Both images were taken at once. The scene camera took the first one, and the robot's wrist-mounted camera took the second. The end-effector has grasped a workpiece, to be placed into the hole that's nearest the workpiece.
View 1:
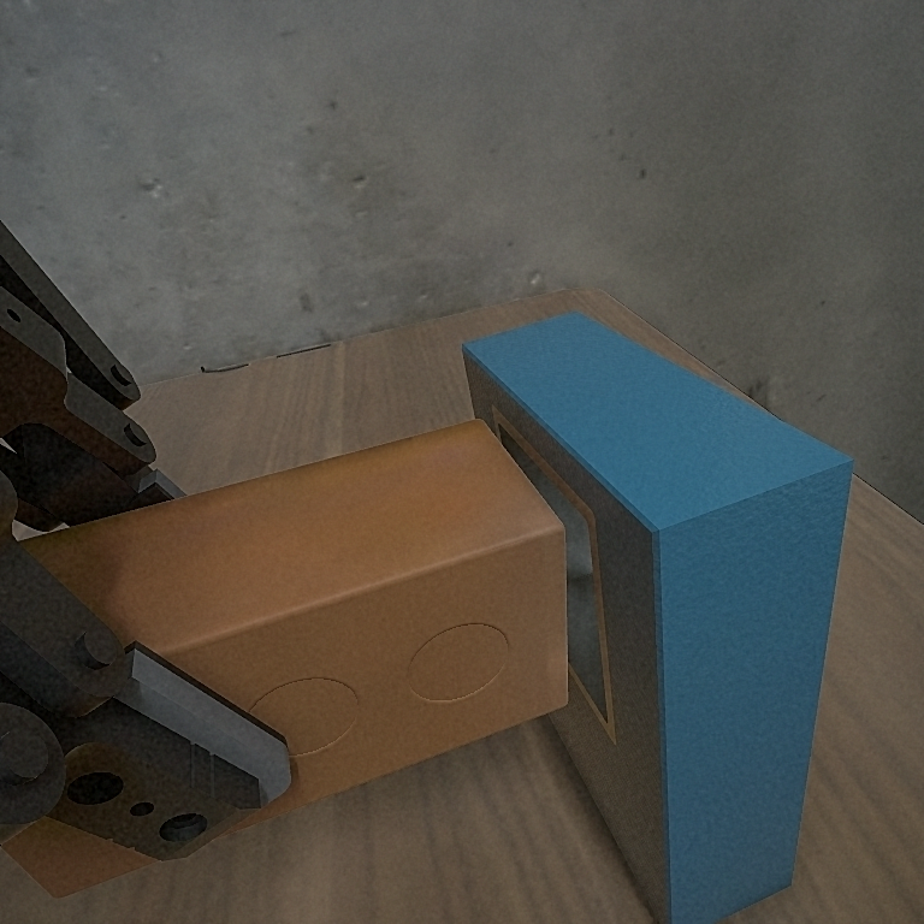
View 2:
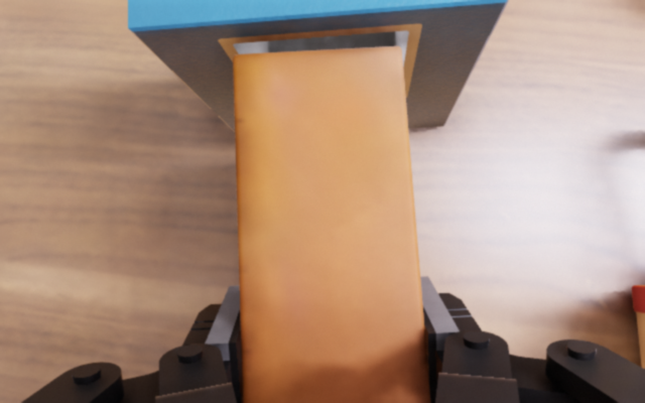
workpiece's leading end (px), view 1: [525, 558]
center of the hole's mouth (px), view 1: [551, 568]
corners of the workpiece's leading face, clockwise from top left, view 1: [482, 415], [567, 524], [569, 706], [498, 580]
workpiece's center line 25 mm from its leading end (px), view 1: [412, 595]
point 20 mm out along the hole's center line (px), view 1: [461, 600]
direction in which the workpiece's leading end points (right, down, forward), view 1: [0.94, -0.26, 0.21]
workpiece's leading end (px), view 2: [318, 86]
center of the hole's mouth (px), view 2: [327, 73]
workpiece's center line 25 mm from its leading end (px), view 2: [322, 174]
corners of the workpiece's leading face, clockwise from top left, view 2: [231, 52], [402, 43], [381, 111], [256, 118]
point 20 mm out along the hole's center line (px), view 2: [331, 143]
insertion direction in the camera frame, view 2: [-0.04, -0.99, 0.12]
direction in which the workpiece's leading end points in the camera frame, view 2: [-0.05, -0.98, 0.17]
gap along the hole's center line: 4.4 mm
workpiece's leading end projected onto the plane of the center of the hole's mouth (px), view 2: [317, 71]
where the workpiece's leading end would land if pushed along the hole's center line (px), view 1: [544, 552]

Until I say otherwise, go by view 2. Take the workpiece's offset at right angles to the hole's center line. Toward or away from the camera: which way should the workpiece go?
Away from the camera

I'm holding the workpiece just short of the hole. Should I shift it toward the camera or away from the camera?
I should shift it away from the camera.

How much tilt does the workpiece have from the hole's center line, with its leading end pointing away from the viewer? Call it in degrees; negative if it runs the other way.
3

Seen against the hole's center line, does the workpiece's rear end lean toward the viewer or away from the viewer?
toward

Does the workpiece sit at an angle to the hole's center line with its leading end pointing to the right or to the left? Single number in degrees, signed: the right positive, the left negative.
-1

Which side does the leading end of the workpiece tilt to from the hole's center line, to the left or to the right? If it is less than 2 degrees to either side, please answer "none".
none

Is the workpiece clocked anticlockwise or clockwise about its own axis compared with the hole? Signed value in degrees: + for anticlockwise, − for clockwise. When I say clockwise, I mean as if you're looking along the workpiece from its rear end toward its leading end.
-5

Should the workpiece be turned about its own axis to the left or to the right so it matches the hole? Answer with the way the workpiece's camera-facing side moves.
left

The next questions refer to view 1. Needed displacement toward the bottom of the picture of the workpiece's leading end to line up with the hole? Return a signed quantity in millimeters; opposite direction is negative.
3.6

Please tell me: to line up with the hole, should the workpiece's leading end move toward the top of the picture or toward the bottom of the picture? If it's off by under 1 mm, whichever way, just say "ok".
down

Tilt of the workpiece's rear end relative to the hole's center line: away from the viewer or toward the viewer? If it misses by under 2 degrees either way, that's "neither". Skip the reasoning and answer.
toward

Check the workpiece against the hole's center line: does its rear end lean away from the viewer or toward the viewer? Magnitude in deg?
3 degrees toward
